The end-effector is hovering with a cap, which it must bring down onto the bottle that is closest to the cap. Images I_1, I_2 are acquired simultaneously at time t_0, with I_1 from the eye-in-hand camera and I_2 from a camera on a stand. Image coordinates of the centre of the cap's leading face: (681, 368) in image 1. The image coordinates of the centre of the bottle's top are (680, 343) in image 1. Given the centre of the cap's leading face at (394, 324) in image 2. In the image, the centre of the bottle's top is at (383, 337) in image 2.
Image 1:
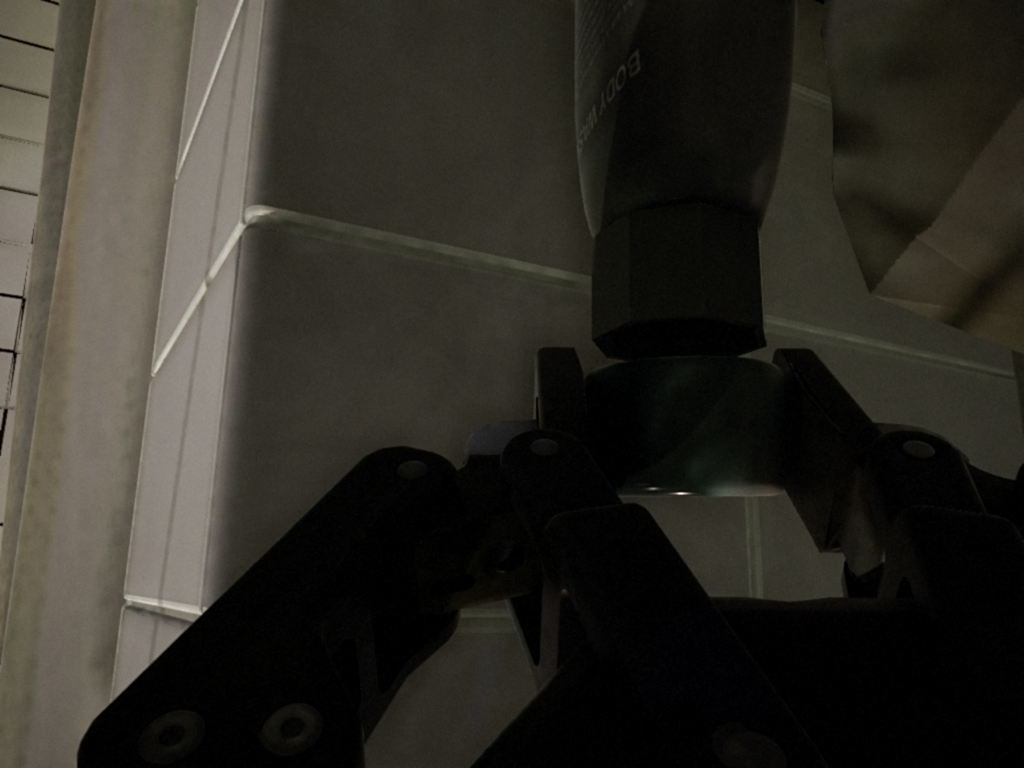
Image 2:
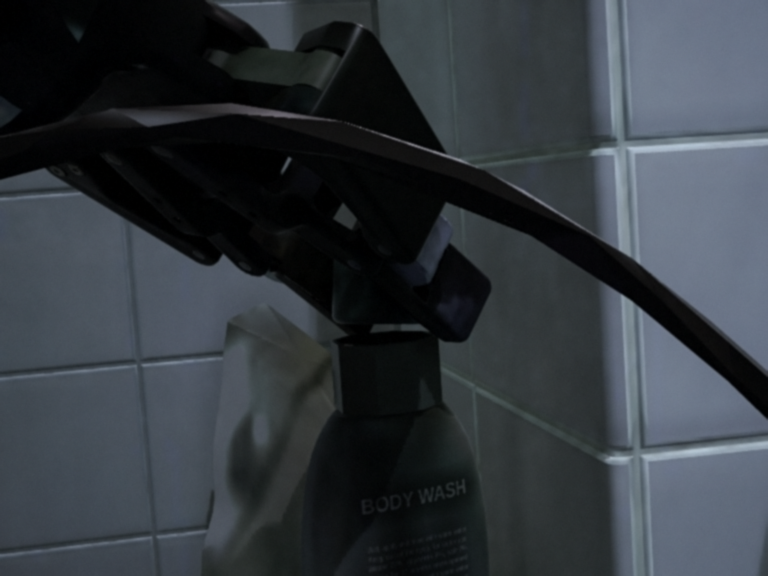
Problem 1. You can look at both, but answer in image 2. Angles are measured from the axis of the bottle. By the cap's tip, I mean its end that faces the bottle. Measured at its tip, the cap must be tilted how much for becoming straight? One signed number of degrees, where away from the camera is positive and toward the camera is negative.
+6°
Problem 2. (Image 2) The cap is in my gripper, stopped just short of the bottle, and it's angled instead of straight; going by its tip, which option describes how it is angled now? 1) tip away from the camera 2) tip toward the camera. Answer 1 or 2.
2
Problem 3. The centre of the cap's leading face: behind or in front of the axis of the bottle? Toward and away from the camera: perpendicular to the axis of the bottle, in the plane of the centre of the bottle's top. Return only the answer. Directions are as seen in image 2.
behind
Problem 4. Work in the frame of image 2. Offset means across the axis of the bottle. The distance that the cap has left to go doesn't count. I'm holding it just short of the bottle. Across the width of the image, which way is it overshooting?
To the right.
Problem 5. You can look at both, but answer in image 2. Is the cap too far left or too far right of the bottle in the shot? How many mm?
Right, 3.5 mm
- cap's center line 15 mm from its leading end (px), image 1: (683, 450)
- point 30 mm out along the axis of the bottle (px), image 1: (686, 512)
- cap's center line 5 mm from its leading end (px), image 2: (394, 306)
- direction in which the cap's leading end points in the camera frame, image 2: [-0.02, 1.00, -0.01]
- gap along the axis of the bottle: 0.0032 m
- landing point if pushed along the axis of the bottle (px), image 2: (395, 334)
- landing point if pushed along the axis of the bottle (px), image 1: (680, 352)
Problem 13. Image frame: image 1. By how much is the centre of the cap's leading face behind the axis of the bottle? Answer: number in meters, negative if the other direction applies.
0.0055
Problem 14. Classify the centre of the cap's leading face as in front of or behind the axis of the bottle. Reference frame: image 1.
behind
